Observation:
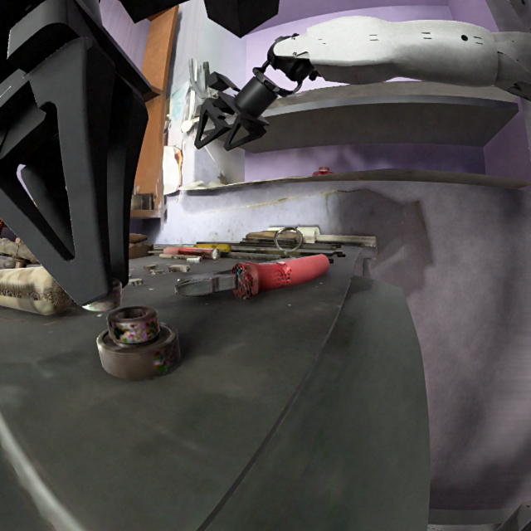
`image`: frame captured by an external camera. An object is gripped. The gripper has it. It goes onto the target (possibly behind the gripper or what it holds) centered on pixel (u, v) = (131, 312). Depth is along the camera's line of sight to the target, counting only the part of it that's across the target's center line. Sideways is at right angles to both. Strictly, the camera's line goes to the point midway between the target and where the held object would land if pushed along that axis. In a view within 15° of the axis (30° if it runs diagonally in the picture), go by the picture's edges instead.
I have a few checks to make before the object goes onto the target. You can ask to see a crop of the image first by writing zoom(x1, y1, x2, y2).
zoom(40, 240, 230, 430)
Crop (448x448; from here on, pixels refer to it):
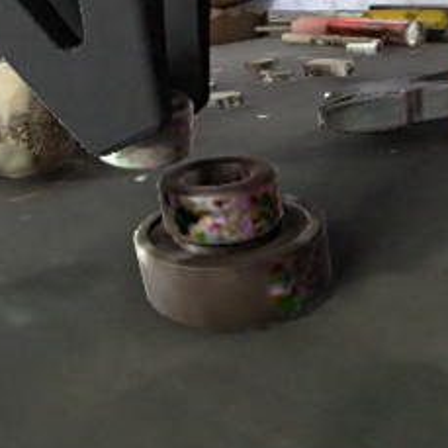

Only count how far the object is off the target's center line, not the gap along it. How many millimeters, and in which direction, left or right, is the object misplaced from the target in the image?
11 mm, left

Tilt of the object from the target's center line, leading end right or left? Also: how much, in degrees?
Left, 7°

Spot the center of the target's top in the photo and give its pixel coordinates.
[216, 172]

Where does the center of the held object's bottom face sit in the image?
[143, 153]

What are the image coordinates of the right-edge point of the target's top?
[277, 164]

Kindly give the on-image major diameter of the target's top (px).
122 px

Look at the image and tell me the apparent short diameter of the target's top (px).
38 px

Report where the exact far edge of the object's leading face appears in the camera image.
[144, 137]

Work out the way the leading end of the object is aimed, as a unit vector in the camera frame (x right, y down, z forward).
[-0.14, 0.98, 0.15]

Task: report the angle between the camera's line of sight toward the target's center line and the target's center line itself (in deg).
73°

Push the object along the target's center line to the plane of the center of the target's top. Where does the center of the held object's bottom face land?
[146, 169]
